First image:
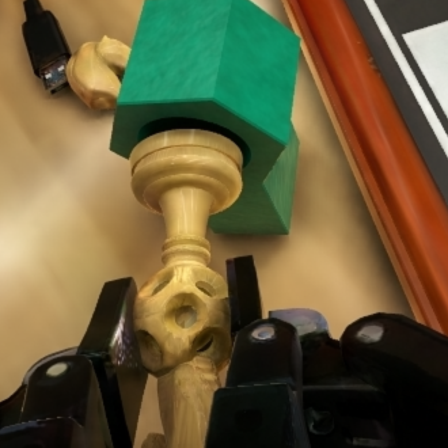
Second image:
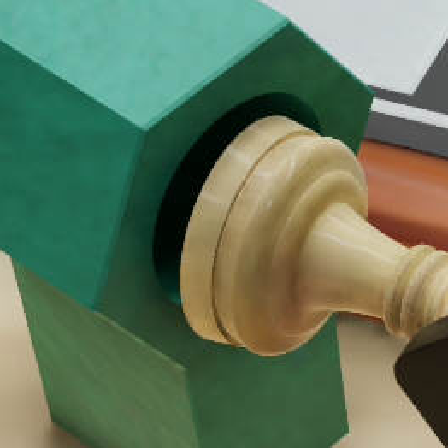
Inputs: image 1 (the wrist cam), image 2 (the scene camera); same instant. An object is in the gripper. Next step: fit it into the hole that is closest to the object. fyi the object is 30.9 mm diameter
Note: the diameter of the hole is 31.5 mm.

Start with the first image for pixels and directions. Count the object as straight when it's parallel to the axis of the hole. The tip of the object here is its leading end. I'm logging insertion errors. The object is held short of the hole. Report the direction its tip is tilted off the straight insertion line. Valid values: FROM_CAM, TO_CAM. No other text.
FROM_CAM

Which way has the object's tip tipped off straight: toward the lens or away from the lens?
Away from the lens, by 6°.

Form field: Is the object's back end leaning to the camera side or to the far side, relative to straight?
The back end leans 6° to the camera side.

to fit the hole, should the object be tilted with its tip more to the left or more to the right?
right

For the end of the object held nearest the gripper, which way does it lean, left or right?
right

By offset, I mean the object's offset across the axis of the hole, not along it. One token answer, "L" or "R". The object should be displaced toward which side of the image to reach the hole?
R

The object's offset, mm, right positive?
-1 mm

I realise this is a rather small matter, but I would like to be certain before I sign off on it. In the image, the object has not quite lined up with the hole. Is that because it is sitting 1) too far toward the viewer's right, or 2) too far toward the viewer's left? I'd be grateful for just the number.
2

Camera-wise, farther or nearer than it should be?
Farther

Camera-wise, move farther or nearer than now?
Nearer
